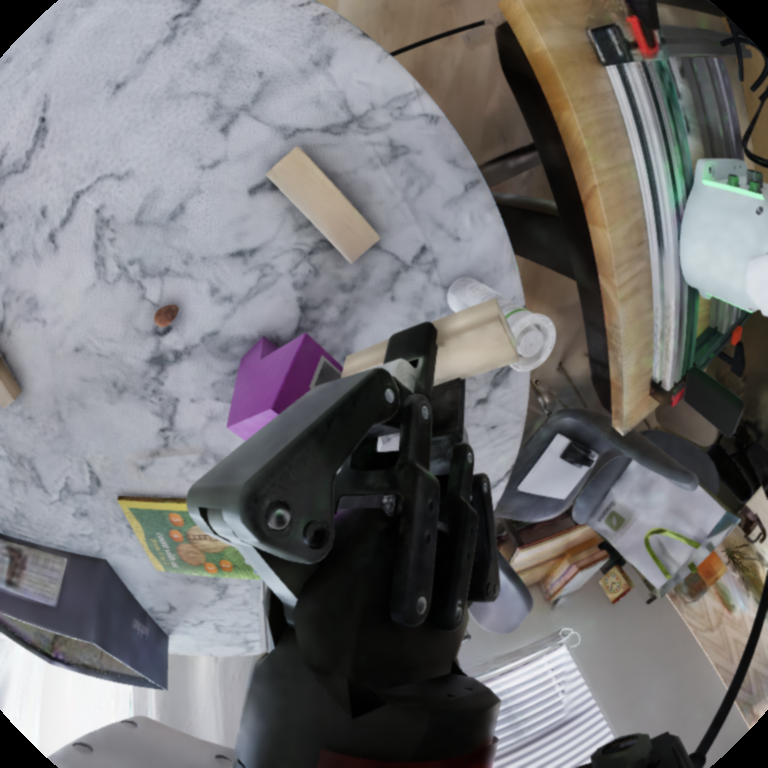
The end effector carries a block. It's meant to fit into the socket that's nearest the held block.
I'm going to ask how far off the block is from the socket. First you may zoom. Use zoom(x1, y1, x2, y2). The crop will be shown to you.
zoom(240, 210, 530, 500)
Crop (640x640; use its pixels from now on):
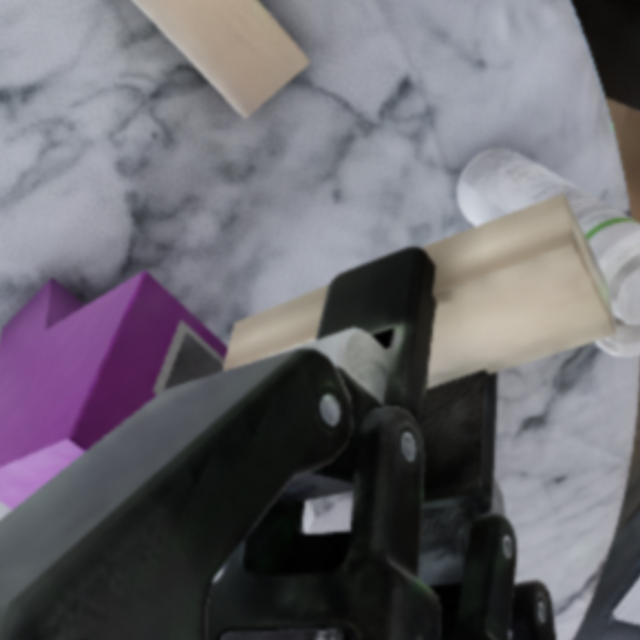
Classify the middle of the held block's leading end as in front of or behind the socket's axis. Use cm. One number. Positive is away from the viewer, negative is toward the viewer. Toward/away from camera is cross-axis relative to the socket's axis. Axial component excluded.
-0.20
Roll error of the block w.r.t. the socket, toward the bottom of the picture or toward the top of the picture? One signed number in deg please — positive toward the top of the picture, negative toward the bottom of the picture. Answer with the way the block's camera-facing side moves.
-2
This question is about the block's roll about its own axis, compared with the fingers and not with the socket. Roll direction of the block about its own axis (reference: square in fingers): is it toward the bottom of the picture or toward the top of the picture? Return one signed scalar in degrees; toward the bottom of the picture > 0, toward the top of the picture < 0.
-1
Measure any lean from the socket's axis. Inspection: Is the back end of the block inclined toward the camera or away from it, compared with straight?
The back end is inclined 4° away from the camera.
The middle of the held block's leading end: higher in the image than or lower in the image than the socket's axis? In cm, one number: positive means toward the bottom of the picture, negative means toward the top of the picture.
0.02
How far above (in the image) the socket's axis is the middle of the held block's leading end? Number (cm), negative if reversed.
-0.02
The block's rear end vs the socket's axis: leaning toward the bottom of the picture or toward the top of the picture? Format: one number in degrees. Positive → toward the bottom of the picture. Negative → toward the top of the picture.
1
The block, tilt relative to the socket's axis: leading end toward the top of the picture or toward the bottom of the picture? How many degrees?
up, 1°
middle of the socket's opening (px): (216, 396)
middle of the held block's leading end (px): (261, 380)
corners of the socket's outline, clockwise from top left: (186, 331), (262, 400), (246, 461), (162, 392)
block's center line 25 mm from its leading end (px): (358, 345)
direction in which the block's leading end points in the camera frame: [-0.83, 0.28, 0.49]
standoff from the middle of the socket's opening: 1.58 cm
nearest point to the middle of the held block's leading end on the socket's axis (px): (266, 377)
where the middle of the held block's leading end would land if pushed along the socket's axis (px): (211, 399)
